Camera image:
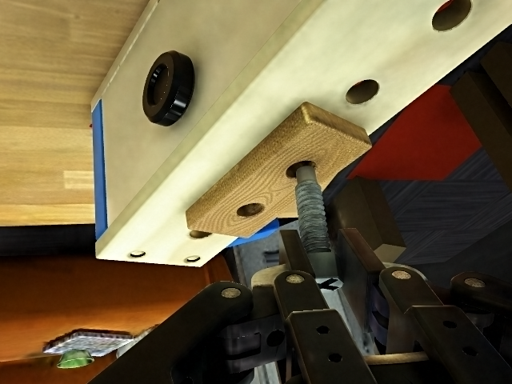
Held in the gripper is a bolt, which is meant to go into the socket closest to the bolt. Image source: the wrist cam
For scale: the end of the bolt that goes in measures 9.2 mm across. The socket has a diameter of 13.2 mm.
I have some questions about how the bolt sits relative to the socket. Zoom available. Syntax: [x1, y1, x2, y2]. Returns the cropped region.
[230, 120, 350, 240]
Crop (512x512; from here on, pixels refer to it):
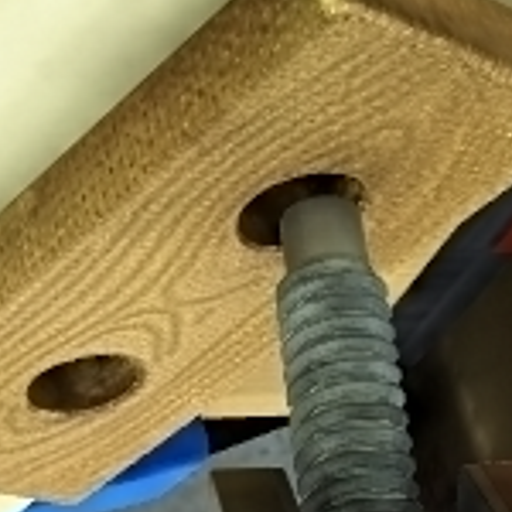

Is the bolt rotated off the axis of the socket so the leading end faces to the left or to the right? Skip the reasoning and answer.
right

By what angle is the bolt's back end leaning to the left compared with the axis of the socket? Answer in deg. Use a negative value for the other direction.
9

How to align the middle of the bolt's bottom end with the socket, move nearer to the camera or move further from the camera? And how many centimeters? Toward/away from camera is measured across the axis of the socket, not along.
0.08 cm further

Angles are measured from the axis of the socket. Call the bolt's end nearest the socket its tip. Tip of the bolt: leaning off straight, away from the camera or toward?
Away

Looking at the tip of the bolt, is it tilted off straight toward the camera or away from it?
Away

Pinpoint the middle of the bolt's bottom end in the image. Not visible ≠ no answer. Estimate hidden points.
(320, 216)

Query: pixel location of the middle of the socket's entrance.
(301, 213)

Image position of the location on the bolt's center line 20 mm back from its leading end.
(343, 387)

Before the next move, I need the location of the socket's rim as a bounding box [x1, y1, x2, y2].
[238, 175, 363, 250]

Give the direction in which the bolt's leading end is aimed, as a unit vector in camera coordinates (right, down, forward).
[-0.05, -0.85, 0.53]

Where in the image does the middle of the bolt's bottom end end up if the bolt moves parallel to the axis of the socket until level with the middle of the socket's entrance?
(316, 204)

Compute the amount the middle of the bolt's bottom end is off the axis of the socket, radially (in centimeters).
0.19
